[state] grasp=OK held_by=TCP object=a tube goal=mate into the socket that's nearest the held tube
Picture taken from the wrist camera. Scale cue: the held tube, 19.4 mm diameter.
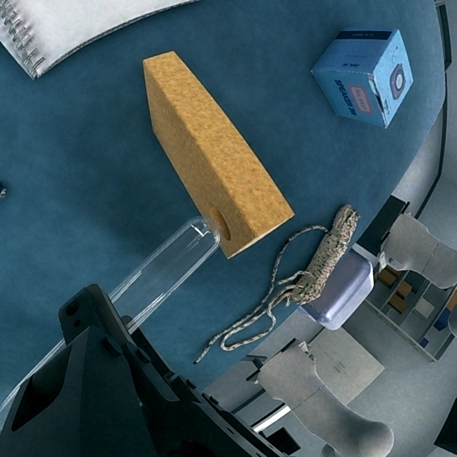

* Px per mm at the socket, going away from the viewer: 0.5
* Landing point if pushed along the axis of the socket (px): [218, 221]
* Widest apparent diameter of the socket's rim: 43 px
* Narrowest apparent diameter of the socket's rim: 11 px
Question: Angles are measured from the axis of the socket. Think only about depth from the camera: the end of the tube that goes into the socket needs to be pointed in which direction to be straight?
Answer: Toward the camera
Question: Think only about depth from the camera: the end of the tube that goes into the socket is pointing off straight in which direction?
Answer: Away from the camera
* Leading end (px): [214, 223]
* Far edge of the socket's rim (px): [214, 224]
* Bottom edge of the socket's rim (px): [229, 240]
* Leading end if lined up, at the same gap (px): [215, 223]
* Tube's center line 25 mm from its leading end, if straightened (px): [170, 247]
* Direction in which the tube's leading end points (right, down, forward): [0.63, -0.62, 0.47]
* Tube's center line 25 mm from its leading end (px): [179, 257]
